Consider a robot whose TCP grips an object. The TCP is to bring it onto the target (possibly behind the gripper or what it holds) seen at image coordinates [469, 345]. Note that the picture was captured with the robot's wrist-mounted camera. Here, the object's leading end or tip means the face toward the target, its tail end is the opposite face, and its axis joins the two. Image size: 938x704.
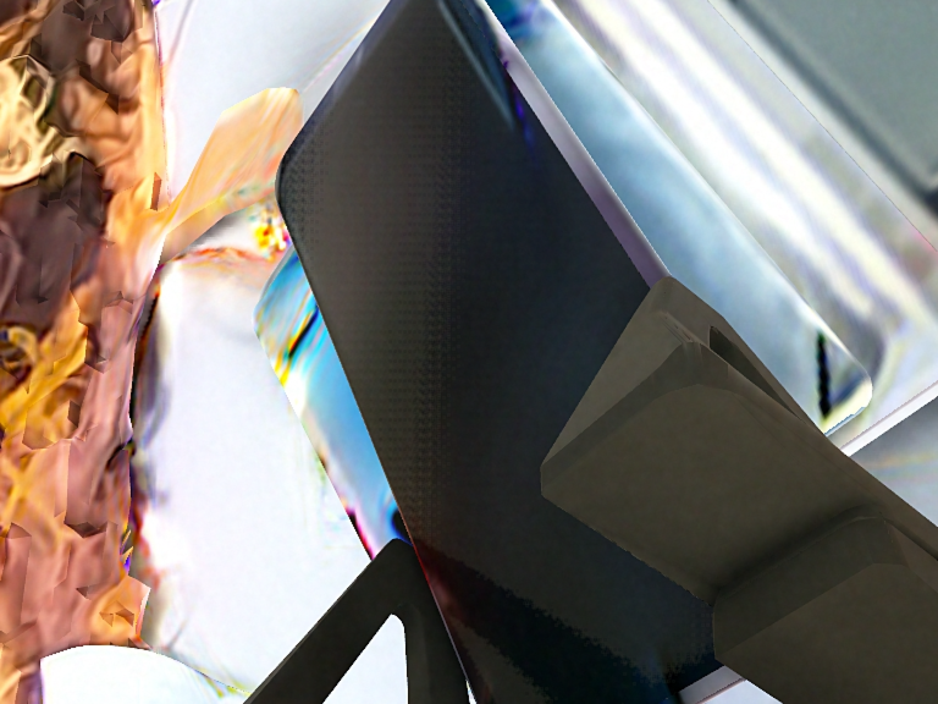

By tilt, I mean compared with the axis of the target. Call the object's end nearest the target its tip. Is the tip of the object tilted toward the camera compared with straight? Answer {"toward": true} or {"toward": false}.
{"toward": true}

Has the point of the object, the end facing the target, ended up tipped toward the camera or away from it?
Toward the camera

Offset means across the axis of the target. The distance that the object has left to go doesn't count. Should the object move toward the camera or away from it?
away

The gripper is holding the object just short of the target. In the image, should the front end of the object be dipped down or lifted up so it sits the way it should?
up

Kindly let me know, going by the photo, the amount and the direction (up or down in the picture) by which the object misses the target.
Up, 5.2 mm

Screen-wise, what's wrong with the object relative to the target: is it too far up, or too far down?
It's too far up on the screen.

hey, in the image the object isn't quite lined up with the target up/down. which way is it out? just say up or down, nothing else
up
